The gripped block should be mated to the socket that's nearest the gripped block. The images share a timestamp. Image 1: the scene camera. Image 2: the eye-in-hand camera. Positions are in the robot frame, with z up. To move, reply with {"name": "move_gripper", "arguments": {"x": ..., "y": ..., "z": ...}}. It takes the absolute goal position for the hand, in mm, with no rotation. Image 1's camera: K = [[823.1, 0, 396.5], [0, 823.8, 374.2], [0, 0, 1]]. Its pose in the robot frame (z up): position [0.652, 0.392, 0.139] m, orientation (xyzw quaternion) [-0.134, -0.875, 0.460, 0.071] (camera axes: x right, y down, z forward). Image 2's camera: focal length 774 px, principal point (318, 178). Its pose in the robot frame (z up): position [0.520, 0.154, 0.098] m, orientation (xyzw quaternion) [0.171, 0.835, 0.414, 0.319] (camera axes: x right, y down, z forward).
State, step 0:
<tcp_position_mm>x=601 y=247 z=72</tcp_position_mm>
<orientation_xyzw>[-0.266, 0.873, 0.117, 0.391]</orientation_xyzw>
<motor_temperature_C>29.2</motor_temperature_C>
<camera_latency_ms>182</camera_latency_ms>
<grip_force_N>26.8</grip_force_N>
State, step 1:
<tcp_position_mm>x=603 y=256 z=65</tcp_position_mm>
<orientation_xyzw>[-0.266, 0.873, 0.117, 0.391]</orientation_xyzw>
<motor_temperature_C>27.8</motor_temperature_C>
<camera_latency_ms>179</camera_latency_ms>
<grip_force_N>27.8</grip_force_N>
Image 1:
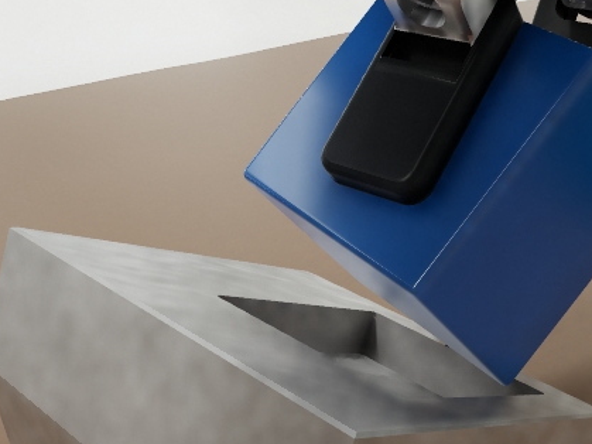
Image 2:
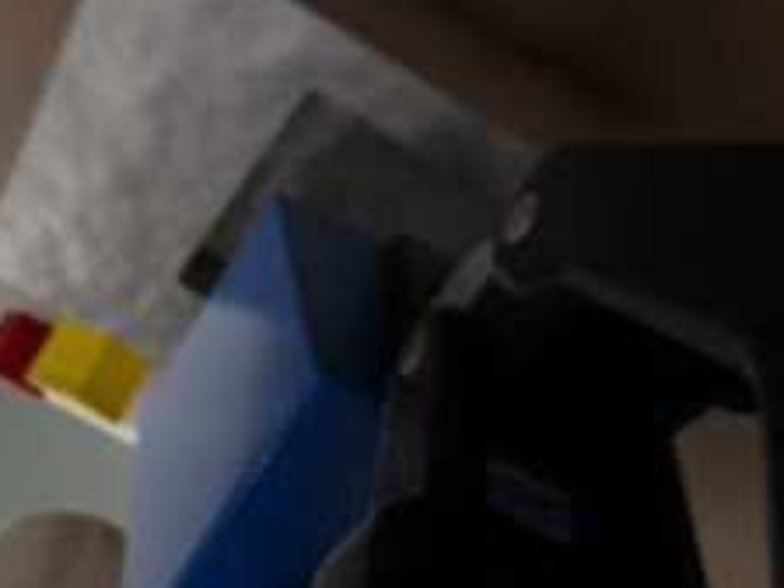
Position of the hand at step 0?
x=601 y=247 z=72
